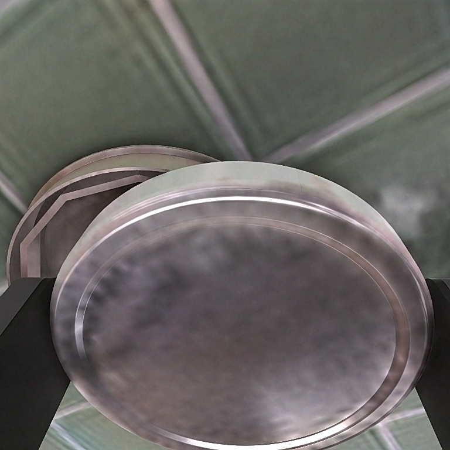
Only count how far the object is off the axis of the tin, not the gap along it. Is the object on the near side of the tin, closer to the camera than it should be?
Yes
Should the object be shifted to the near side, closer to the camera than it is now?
No
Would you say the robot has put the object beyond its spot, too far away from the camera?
No
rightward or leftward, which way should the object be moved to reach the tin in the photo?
leftward
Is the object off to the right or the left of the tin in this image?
The right
